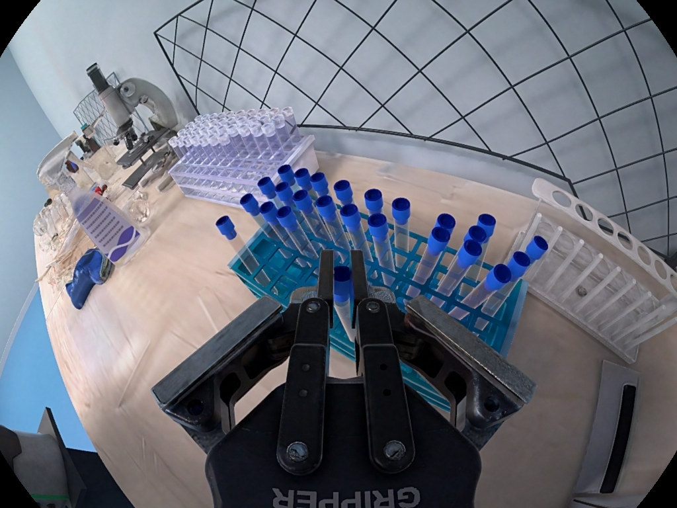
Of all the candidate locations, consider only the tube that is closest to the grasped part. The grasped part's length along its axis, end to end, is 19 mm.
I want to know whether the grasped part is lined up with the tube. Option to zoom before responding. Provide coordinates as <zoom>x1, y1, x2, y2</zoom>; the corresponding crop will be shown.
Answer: <zoom>290, 260, 390, 360</zoom>
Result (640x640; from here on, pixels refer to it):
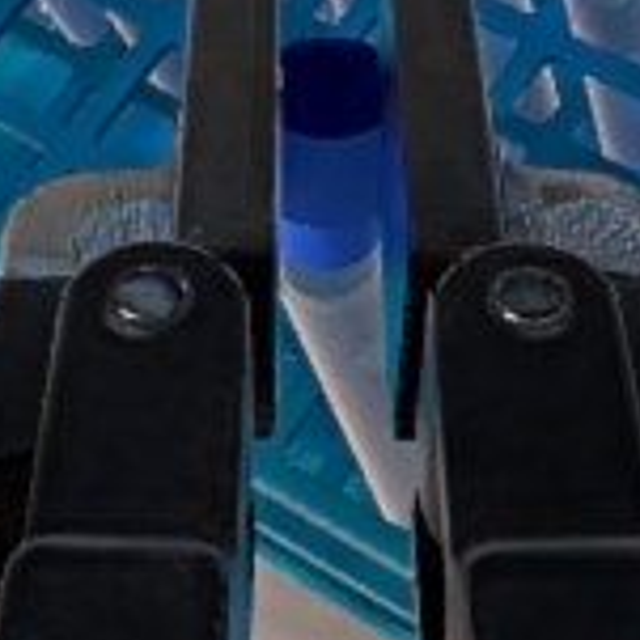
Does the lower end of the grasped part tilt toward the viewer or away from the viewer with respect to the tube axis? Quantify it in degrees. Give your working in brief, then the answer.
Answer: Lower end at (327, 236)
10 mm back along its center line: (328, 159)
If it were straight, that would be at (308, 188)
The difference has a component of 22.9 px away from the viewer
At about 9.92 px/mm, that's 22.9 / 9.92 = 2.3 mm
Its top leans asin(2.3 / 10) = 13° that way, so its lower end points toward the viewer
Answer: 13° toward
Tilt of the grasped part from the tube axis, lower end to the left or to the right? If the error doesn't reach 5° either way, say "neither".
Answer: Left
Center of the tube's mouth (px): (328, 251)
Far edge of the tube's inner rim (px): (311, 208)
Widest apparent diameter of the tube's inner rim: 105 px
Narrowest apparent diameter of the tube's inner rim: 93 px
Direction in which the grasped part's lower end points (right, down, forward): [0.00, 0.79, 0.61]
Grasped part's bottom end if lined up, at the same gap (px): (321, 234)
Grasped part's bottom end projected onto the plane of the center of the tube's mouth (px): (334, 254)
